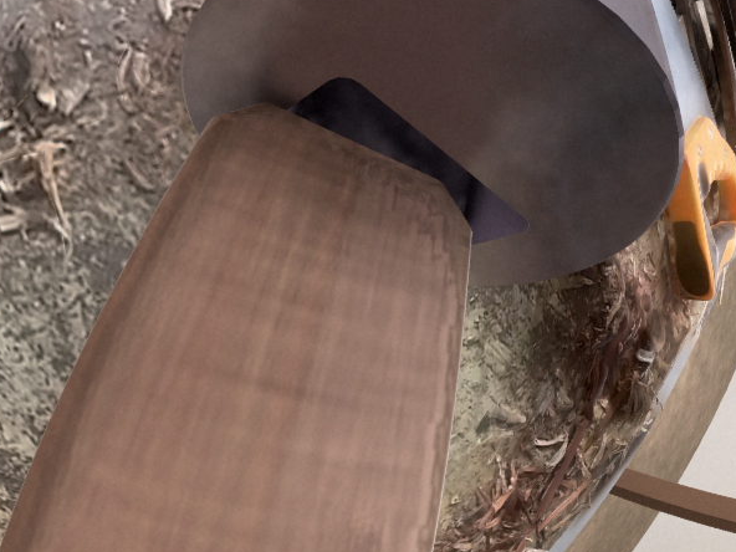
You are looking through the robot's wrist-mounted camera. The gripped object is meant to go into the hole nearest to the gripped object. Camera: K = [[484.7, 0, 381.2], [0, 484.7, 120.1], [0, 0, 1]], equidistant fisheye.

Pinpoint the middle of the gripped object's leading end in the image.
[341, 165]
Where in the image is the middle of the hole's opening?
[414, 176]
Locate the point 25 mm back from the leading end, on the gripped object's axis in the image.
[303, 285]
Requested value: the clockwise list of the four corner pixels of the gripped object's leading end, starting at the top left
[251, 93], [455, 185], [417, 225], [235, 146]
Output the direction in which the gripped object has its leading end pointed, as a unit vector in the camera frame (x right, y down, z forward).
[0.17, -0.65, 0.74]
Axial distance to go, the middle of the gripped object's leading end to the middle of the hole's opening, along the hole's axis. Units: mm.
2.1 mm
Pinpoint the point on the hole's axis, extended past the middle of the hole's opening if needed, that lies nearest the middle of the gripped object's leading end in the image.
[411, 186]
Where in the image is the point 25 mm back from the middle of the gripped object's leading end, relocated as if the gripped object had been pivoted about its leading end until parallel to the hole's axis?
[293, 291]
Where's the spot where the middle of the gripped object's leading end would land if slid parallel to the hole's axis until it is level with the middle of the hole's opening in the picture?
[345, 156]
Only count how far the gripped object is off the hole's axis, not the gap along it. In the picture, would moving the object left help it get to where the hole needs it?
No
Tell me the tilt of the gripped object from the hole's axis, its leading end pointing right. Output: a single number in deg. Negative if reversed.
-3
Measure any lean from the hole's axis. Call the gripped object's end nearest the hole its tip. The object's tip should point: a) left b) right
b
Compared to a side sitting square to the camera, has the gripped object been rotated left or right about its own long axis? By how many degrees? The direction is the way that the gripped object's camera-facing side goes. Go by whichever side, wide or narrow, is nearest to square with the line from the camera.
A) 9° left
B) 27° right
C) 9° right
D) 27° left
C
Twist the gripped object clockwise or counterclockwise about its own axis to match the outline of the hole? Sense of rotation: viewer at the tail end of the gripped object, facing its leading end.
Clockwise
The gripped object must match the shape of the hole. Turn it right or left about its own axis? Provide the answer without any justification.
Right
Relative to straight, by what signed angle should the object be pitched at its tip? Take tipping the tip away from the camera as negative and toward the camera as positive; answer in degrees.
+8°
